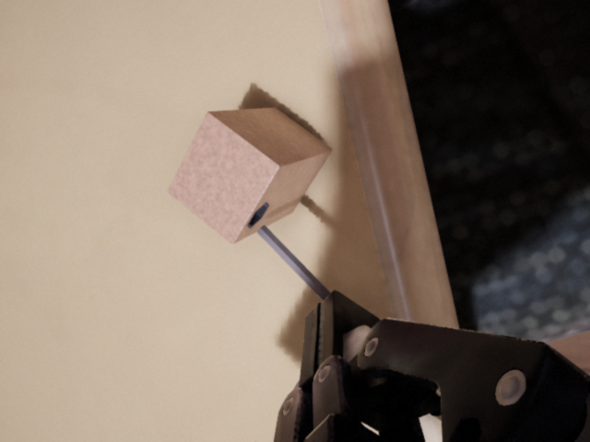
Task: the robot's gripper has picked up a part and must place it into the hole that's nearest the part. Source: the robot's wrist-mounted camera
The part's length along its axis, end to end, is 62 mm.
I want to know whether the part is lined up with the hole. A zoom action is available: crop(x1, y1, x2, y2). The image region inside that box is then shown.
crop(210, 150, 350, 290)
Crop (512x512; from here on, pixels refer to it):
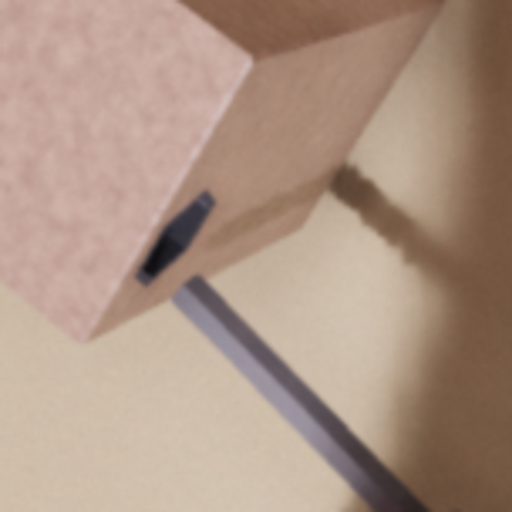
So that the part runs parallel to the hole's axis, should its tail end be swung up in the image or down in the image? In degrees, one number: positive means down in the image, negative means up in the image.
-8
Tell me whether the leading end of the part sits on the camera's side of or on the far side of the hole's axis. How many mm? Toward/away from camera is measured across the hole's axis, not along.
1 mm to the far side
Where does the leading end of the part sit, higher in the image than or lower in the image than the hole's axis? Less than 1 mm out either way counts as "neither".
lower
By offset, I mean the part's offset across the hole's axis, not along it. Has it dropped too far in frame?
Yes
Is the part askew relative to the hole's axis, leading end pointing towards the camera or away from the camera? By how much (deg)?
1° away
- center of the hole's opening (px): (175, 238)
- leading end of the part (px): (185, 288)
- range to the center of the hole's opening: 19.2 cm
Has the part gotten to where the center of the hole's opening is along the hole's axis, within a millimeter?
no
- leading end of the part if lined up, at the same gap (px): (203, 260)
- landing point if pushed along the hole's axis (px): (158, 266)
